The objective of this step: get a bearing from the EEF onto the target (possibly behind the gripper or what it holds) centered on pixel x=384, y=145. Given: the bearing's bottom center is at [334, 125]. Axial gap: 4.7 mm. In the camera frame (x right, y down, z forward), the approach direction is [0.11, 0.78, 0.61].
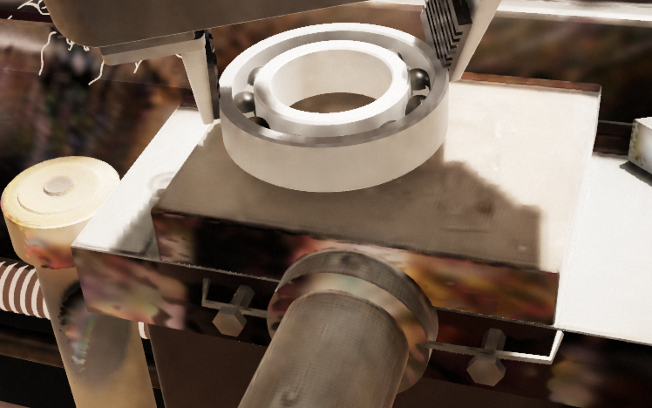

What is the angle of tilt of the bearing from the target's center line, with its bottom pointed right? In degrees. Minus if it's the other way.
0.2

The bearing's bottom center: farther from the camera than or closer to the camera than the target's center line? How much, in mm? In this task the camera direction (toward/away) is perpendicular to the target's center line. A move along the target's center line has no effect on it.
5.7 mm farther

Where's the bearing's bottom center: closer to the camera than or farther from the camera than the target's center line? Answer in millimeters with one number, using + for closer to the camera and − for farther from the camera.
-5.7

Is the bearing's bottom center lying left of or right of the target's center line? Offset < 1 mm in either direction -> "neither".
Left

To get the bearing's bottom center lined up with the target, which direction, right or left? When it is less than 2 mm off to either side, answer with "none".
Right

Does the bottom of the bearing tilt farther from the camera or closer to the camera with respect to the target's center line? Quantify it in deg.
1.3° farther
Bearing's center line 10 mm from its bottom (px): [332, 98]
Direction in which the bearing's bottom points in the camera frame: [0.12, 0.77, 0.63]
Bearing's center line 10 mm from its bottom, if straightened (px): [332, 97]
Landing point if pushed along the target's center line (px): [334, 137]
